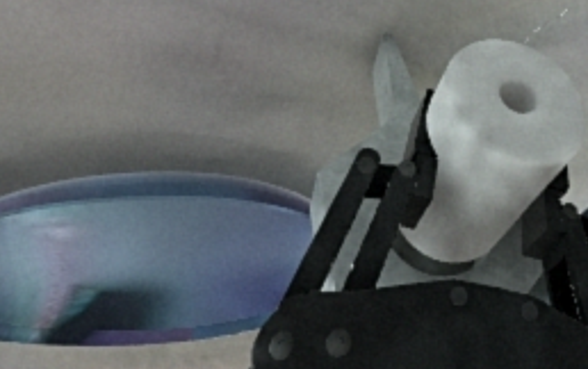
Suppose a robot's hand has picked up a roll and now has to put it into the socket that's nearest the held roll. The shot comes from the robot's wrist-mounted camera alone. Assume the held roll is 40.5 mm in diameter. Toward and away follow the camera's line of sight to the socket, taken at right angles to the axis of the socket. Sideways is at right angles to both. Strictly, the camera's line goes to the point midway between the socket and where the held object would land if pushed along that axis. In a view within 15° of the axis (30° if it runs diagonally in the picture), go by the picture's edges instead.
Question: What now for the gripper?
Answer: It's lined up and straight, so push it straight in.
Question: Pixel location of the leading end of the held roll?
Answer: (448, 201)
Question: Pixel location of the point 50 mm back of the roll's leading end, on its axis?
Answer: (503, 119)
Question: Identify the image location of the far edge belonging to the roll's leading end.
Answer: (474, 159)
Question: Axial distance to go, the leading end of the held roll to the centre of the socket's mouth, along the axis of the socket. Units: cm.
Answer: 0.89 cm
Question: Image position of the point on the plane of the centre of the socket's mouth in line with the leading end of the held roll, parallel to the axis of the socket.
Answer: (441, 213)
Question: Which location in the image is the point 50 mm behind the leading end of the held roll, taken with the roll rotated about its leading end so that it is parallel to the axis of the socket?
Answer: (498, 120)
